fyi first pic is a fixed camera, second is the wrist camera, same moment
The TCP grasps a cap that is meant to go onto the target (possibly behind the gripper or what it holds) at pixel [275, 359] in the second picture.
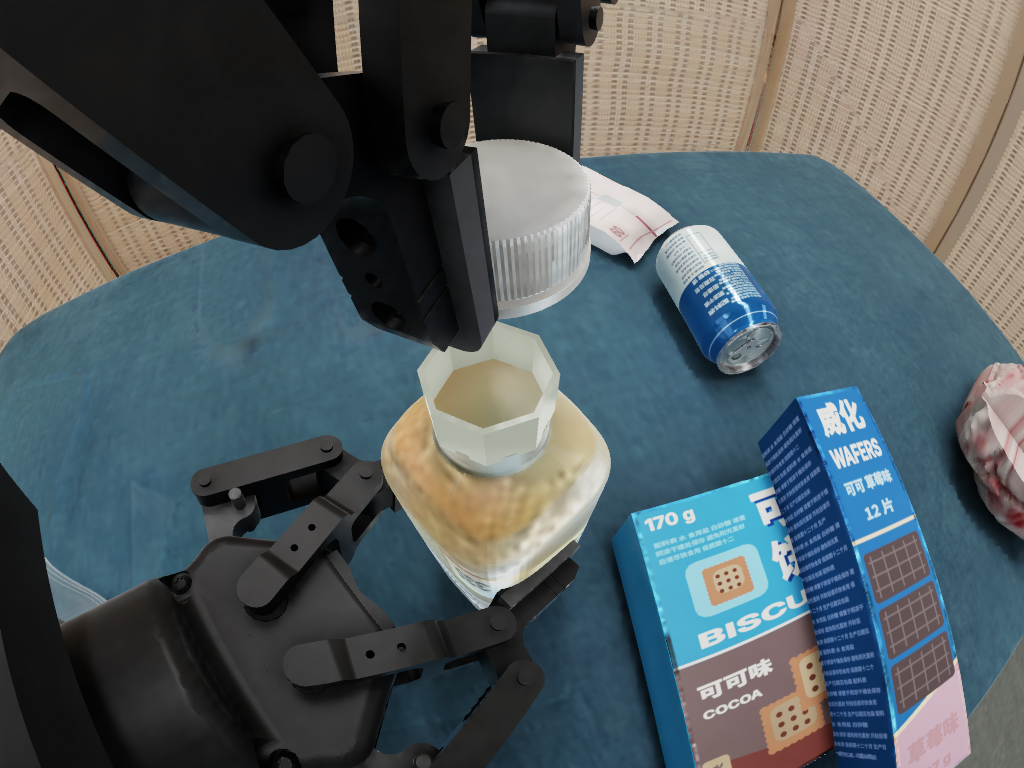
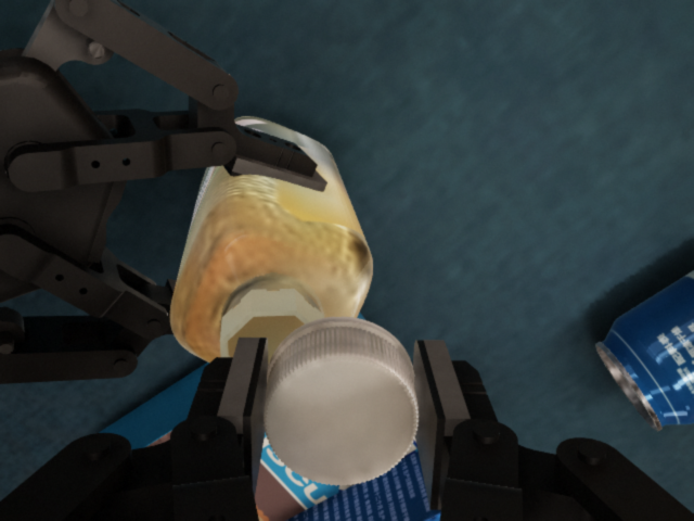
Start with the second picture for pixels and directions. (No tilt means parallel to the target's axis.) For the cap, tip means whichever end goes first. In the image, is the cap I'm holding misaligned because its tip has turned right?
Yes
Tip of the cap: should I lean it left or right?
Left.
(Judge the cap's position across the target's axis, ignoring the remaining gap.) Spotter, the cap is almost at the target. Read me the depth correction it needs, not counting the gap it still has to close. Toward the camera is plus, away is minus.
-2 mm
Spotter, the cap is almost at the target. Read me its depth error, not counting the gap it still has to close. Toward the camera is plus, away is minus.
+2 mm
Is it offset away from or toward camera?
Toward
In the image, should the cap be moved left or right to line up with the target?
Left
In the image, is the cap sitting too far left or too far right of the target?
Right
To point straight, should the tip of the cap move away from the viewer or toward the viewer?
toward
